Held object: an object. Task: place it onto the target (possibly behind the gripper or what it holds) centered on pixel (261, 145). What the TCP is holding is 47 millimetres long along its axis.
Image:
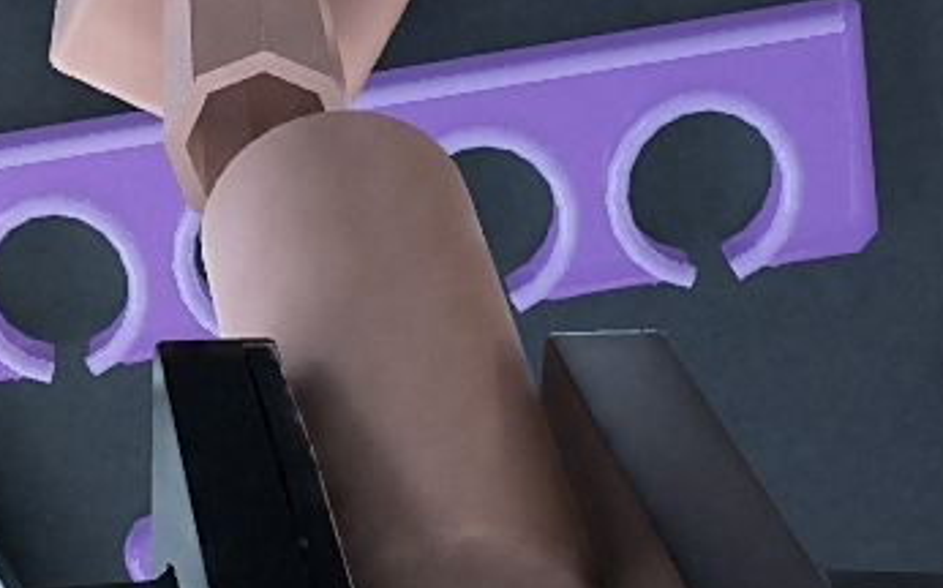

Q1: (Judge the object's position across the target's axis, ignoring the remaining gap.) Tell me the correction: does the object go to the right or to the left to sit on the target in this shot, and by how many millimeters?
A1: To the left, 4.1 millimeters
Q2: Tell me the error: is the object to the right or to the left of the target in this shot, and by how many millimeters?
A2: To the right, 4.1 millimeters
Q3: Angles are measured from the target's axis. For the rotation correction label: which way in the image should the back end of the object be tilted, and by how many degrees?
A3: Left, 3°
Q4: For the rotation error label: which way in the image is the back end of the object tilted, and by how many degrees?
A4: Right, 3°
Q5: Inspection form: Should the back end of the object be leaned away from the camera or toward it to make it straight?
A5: The back end should be leaned 12° toward the camera.
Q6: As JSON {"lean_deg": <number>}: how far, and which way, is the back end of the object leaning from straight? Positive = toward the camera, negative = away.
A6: {"lean_deg": -12}
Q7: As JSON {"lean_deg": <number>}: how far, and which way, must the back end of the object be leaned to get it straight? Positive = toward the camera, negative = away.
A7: {"lean_deg": 12}
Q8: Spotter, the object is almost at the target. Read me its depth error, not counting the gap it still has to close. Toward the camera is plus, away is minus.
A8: -2.6 mm
